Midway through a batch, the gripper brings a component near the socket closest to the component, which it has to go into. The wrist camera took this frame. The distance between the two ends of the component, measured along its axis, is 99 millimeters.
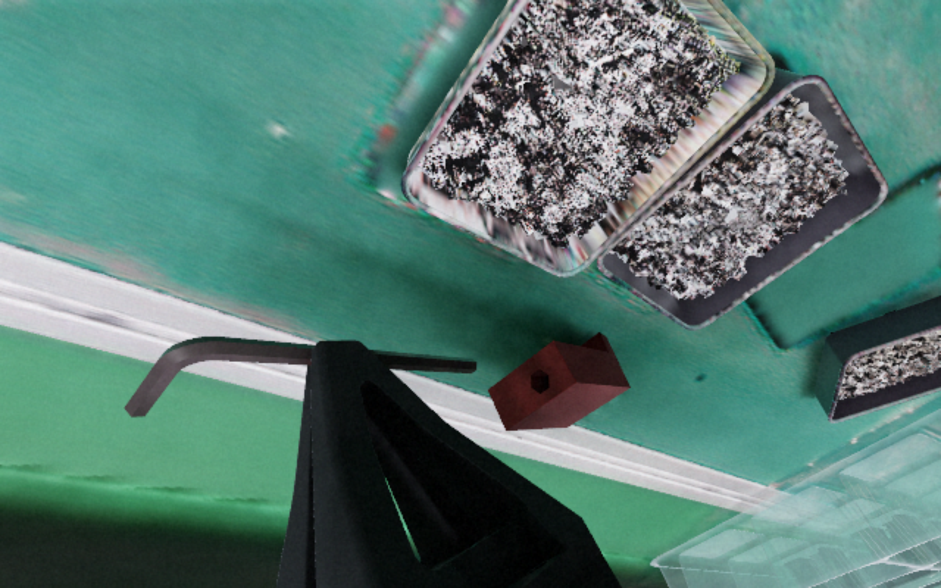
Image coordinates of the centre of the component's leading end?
[471, 366]
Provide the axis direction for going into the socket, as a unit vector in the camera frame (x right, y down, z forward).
[0.64, 0.18, 0.75]
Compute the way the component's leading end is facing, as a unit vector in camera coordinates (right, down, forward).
[0.64, 0.16, 0.76]
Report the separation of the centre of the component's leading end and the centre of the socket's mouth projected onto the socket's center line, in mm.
32.5 mm
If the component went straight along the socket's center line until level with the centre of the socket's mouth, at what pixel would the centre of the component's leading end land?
[521, 371]
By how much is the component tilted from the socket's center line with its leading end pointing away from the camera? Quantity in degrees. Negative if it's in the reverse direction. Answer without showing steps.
0
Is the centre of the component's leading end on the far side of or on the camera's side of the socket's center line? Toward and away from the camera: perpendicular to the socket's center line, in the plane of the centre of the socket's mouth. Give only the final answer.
Far side
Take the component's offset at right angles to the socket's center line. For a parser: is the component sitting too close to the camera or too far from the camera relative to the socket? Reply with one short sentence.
It is too far from the camera.
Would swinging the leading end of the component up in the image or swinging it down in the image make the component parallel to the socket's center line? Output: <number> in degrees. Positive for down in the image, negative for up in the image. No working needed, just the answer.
1
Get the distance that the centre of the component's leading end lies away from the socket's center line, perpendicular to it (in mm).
9.6 mm
